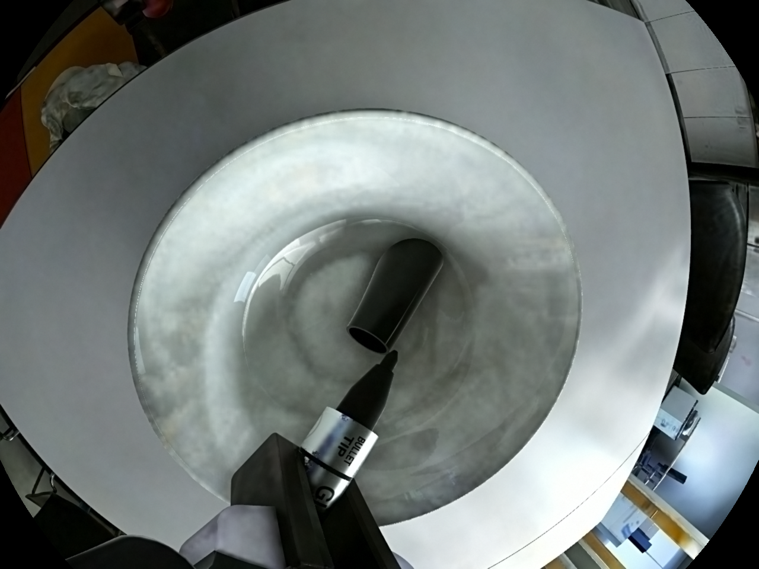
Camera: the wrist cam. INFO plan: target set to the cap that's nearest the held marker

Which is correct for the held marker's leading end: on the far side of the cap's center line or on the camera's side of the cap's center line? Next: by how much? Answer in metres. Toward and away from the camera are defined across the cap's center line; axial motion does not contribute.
0.008 m to the camera's side
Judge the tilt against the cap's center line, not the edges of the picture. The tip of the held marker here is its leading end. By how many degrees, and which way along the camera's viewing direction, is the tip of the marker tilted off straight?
3° away from the camera
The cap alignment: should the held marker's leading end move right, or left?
left
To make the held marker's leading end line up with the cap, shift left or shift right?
left
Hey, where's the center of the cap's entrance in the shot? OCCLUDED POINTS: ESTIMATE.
(367, 340)
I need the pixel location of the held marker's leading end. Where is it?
(396, 350)
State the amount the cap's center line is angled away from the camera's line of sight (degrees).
71
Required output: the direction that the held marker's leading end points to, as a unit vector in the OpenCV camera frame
[0.49, -0.70, 0.53]
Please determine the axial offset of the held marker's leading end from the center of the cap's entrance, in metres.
0.001
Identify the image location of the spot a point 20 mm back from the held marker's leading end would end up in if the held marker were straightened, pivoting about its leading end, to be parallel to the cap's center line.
(360, 411)
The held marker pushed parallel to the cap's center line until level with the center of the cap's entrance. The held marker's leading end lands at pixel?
(397, 348)
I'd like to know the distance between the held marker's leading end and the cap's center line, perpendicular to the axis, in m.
0.012
